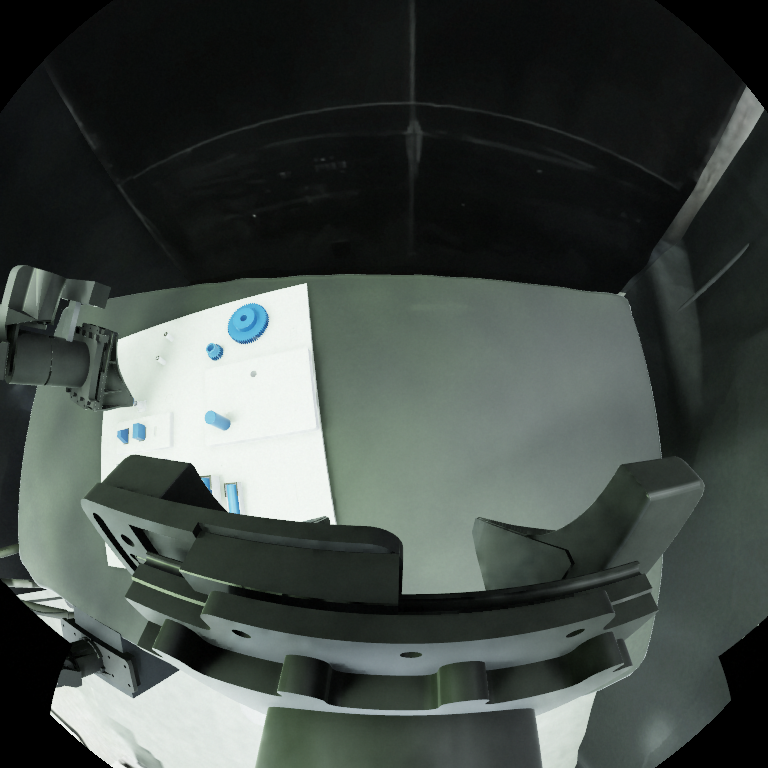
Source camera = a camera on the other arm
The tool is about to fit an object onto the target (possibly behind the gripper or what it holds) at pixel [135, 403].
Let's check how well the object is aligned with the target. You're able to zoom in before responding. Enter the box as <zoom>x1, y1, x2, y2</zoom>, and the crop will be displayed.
<zoom>80, 350, 180, 450</zoom>
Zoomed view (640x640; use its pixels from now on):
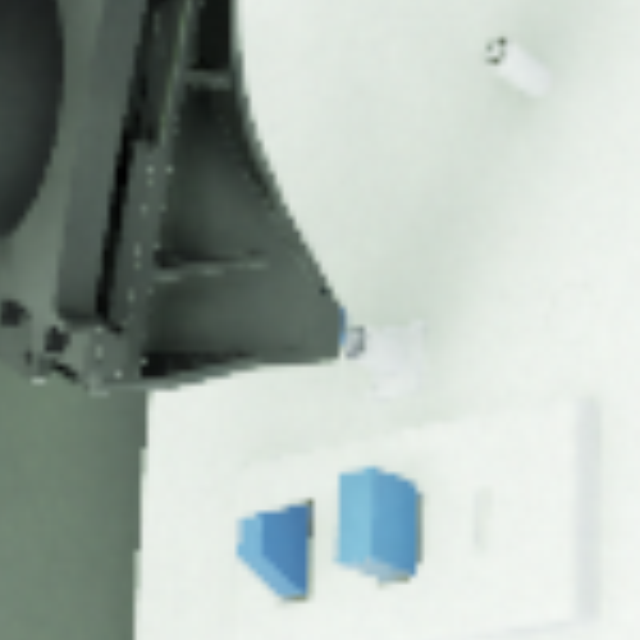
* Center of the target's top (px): (353, 342)
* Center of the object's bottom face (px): (329, 332)
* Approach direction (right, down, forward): [0.04, 0.33, 0.94]
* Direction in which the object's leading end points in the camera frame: [0.05, 0.32, 0.95]
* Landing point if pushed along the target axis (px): (346, 340)
